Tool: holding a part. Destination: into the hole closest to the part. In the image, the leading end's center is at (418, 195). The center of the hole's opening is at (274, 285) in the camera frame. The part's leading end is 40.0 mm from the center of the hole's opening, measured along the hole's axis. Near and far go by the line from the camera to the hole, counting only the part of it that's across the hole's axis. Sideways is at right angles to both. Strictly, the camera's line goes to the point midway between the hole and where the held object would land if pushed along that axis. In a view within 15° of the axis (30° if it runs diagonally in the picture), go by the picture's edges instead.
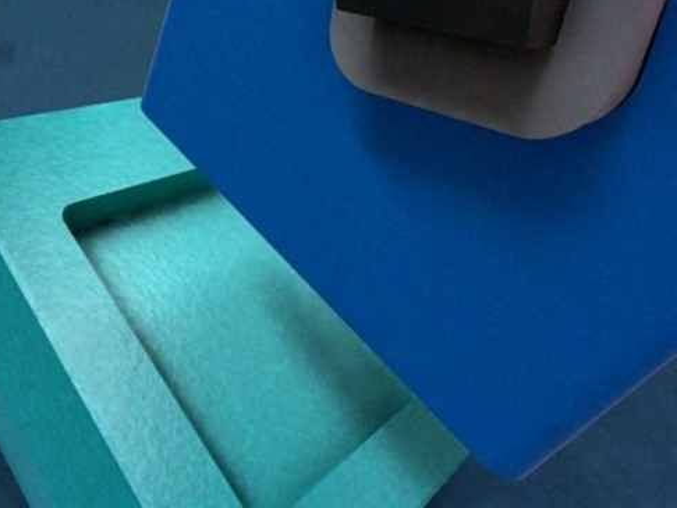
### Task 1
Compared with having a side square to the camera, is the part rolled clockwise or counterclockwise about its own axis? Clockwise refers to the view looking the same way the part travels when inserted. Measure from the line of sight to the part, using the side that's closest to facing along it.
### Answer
Clockwise
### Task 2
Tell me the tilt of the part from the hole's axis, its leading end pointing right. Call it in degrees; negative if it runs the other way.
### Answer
7.7
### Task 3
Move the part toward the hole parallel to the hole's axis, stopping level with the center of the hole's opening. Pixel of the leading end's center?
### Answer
(297, 325)
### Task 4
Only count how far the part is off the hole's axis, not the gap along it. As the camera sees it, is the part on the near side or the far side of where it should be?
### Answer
the near side
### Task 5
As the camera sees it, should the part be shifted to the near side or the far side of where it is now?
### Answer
the far side
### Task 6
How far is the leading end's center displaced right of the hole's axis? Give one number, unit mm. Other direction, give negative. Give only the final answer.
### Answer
8.5
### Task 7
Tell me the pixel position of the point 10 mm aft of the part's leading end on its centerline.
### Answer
(452, 143)
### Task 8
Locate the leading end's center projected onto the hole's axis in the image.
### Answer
(383, 150)
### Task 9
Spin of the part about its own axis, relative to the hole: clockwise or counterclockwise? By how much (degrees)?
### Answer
Clockwise, 0.8°
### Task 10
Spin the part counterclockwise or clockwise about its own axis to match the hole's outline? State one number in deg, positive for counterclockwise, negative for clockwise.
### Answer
0.8
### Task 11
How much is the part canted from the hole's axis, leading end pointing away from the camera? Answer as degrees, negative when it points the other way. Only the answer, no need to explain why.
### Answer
-3.4
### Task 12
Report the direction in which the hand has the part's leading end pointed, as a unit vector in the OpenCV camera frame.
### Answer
[-0.32, 0.76, 0.56]
